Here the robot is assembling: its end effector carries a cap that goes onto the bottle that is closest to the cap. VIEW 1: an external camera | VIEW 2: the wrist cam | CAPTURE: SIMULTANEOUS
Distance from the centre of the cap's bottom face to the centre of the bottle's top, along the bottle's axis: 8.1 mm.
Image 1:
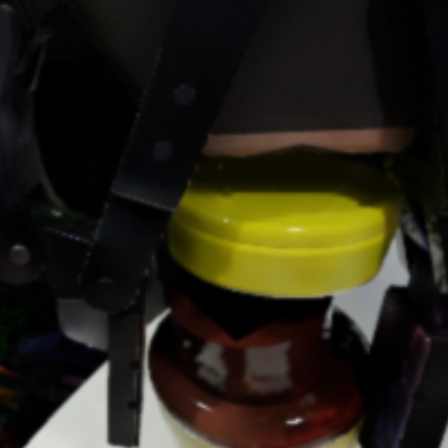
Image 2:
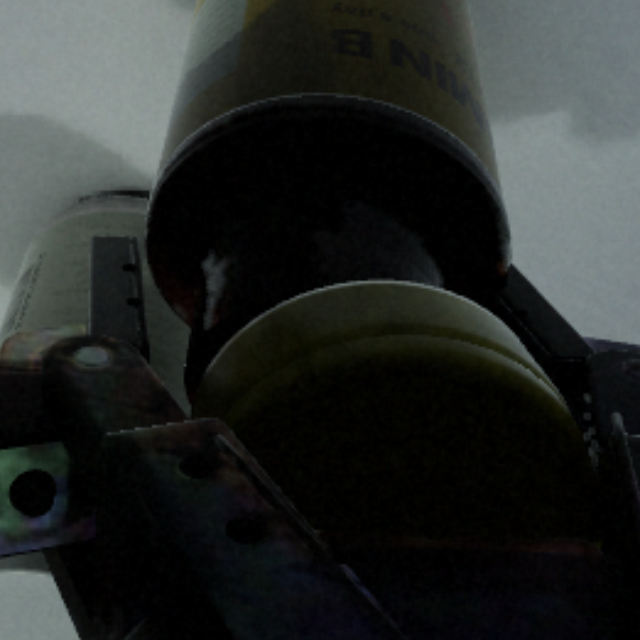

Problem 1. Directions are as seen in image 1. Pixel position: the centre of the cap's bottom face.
(266, 245)
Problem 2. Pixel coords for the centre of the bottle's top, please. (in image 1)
(244, 288)
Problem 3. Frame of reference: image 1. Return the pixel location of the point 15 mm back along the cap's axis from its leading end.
(278, 178)
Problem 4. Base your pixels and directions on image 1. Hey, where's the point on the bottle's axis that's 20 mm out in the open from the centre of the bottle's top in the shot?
(238, 219)
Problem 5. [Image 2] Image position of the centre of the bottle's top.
(315, 393)
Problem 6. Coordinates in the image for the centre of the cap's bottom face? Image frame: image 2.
(363, 429)
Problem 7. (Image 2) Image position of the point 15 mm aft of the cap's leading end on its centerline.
(398, 527)
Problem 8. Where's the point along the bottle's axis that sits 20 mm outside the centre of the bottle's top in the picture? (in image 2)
(310, 538)
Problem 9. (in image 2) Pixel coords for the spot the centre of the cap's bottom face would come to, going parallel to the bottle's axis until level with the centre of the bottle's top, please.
(363, 374)
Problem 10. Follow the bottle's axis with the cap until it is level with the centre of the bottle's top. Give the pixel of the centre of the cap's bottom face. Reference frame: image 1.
(267, 271)
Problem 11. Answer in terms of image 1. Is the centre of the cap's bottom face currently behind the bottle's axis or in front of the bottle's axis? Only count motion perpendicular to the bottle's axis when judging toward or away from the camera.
Behind
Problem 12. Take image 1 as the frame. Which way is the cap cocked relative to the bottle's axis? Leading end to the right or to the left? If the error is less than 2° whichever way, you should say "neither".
Left
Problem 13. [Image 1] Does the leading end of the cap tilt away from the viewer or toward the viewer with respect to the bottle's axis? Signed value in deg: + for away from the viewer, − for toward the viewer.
-14
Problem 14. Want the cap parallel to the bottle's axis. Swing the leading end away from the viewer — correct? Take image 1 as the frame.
Yes
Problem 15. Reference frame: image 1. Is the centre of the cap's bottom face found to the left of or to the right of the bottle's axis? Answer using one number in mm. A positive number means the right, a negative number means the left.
4.8
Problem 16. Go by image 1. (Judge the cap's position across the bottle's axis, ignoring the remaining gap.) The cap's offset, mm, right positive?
4.8 mm
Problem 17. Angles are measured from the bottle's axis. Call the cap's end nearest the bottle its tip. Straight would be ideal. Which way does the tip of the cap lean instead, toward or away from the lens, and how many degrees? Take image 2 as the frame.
Away from the lens, 12°
